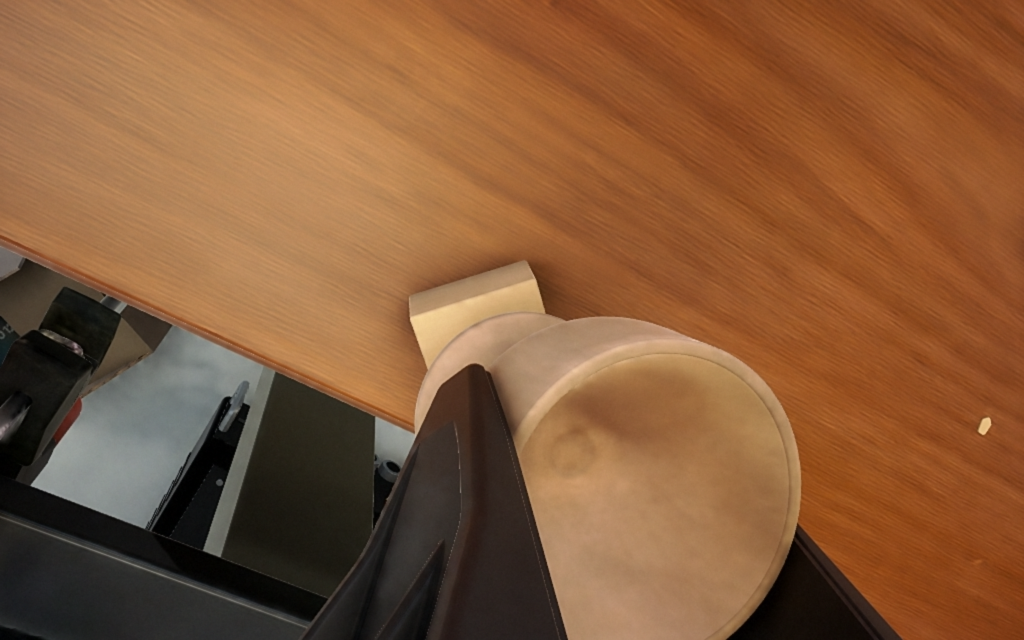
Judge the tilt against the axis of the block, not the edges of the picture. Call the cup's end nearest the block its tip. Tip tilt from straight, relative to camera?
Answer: 10.2° away from the camera.
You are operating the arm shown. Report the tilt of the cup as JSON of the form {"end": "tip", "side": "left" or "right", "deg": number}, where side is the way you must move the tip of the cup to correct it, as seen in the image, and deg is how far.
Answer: {"end": "tip", "side": "right", "deg": 13.9}
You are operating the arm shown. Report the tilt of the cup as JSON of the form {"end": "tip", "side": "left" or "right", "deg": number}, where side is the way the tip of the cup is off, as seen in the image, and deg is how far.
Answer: {"end": "tip", "side": "left", "deg": 13.9}
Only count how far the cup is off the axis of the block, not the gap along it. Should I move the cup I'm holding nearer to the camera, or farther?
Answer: I should move it nearer.
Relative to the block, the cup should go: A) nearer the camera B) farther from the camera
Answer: A
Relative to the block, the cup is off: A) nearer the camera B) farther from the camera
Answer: B
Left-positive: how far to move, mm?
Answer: 1.8 mm
